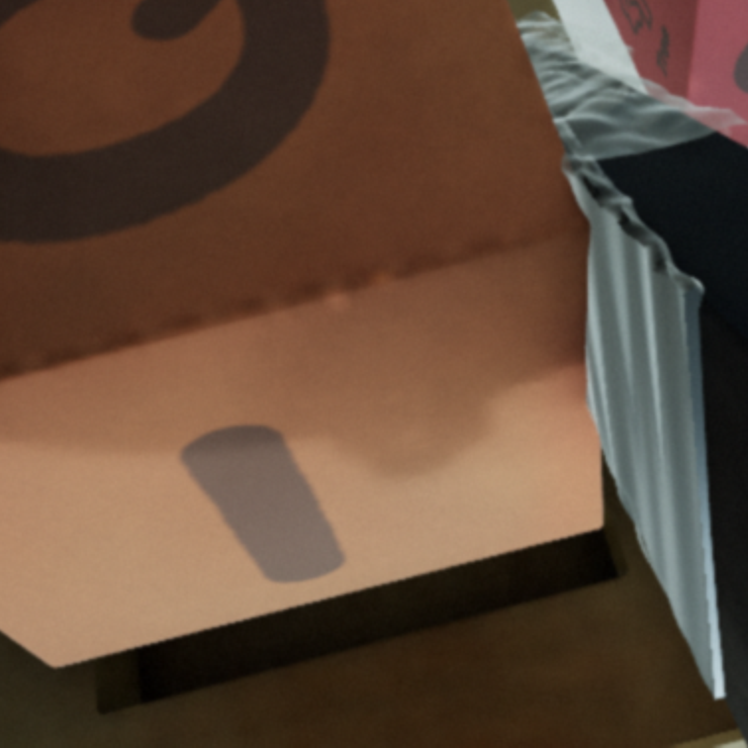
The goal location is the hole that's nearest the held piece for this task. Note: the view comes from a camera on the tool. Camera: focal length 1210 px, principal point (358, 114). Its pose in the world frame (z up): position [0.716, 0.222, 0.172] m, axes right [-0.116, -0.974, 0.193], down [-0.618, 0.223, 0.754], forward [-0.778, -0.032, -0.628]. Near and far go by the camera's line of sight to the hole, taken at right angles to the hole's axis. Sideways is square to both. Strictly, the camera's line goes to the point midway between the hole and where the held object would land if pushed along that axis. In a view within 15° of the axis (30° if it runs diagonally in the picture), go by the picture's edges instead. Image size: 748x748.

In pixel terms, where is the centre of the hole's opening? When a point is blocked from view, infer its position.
(315, 399)

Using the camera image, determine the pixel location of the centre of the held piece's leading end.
(284, 353)

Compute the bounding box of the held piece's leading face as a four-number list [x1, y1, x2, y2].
[38, 106, 604, 672]

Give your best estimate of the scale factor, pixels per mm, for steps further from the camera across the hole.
8.0

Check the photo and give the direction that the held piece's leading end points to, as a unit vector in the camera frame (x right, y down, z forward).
[0.17, 0.61, 0.77]

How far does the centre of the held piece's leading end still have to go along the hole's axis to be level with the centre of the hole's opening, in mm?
16.8 mm

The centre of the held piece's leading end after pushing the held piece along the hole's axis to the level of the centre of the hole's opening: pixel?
(319, 420)

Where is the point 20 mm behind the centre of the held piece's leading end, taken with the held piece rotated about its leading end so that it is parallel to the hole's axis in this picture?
(232, 251)

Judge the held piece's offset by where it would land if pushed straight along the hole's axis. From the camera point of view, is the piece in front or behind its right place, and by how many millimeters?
In front, 2.6 mm

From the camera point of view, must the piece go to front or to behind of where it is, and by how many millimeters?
To behind, 2.6 mm

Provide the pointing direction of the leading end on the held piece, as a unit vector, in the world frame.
[-1.00, -0.05, 0.01]

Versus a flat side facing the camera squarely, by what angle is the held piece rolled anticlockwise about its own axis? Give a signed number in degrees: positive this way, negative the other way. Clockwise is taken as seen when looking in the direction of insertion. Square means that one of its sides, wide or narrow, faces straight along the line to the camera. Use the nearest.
-13

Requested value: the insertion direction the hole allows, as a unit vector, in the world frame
[-1.00, -0.07, 0.00]

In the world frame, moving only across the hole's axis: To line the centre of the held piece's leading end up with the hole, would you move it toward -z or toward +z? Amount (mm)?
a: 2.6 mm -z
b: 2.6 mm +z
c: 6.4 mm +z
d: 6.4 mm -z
a

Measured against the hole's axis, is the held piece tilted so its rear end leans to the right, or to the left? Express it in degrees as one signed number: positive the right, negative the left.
+1
